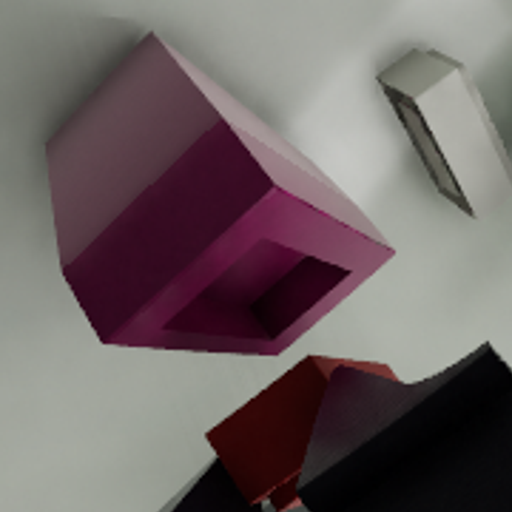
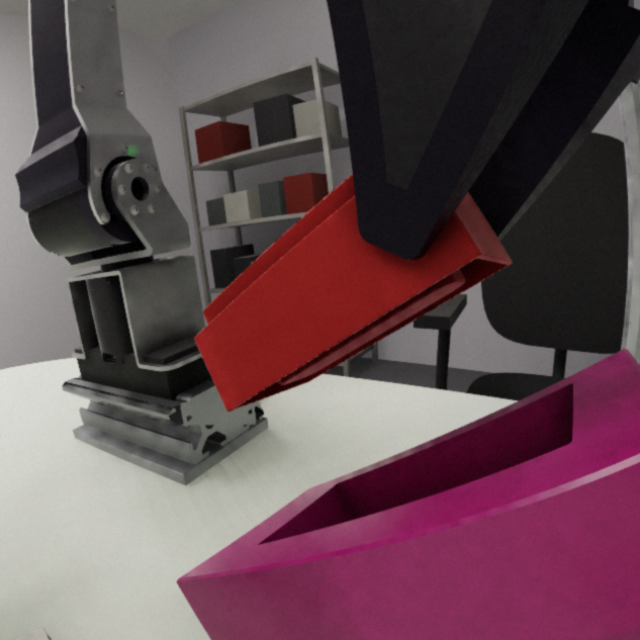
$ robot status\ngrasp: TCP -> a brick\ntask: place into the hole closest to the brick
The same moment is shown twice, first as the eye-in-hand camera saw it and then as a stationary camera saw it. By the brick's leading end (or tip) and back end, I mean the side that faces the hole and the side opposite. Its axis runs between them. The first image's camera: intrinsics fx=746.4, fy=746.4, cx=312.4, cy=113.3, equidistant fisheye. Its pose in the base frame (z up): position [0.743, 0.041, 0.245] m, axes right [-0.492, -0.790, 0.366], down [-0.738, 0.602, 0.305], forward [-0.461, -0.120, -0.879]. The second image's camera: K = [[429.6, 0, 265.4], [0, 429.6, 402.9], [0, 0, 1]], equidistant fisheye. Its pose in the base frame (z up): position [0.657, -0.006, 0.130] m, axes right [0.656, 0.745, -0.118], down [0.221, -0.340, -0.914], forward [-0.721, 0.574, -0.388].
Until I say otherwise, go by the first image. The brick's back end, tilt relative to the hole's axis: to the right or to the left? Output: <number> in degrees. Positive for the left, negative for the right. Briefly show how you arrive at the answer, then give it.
Leading end at (307, 396)
10 mm back along its center line: (329, 426)
If it were straight, that would be at (330, 426)
The difference has a component of 1.2 px to the left
At about 3.91 px/mm, that's 1.2 / 3.91 = 0.3 mm
Its back end leans asin(0.3 / 10) = 2° that way, so its leading end points to the right
=> +2
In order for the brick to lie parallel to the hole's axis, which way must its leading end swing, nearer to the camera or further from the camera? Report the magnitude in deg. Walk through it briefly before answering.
If it were straight, the brick would be seen about 79° from end-on
It's seen about 78° from end-on
Its back end leans 79 - 78 = 1° nearer to the camera, so its leading end points further from the camera
=> Nearer, 1 degree
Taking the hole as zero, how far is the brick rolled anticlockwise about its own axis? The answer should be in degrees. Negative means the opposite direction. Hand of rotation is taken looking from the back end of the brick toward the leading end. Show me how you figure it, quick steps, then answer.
Across its leading end, its midline runs from (261, 430) to (354, 359)
Matched to the hole, that would run from (262, 430) to (353, 359)
So it's rolled about 1° clockwise
=> -1
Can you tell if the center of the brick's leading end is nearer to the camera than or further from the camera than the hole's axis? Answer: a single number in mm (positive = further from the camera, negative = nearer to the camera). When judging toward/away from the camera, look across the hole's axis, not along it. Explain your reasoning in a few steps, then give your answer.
The first image: leading end at (307, 396), hole at (268, 297)
The second image: leading end at (367, 338), hole at (415, 471)
Let g be the gap along the axis, d the offset away from the first image's camera, and s the offset to the right in the first image
s ≈ -7.1 mm
In the first image it looks 26.7 mm out along the axis: 0.95 g + 0.33 d + 0.01 s = 26.7
In the second image it looks 4.2 mm across the axis (right is positive): -0.68 d - 0.73 s = 4.2
Solving: g = 27.7 mm, d = 1.4 mm
=> +1.4
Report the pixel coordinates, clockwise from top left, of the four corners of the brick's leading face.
(202, 434), (308, 353), (387, 363), (306, 425)
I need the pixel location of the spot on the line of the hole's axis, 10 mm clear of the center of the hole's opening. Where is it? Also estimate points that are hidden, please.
(289, 326)
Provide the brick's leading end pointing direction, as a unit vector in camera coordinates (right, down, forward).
[-0.55, -0.67, 0.49]
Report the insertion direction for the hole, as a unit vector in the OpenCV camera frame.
[-0.58, -0.67, 0.47]
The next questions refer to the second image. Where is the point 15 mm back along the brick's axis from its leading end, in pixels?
(334, 276)
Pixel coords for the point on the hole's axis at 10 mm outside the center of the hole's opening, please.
(392, 426)
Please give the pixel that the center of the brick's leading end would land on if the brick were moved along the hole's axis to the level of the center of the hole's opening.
(430, 457)
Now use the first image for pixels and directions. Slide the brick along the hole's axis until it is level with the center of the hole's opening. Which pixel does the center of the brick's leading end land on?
(247, 314)
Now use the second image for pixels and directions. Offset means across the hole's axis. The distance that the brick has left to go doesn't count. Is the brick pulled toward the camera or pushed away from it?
pushed
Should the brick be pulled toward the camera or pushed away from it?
pulled
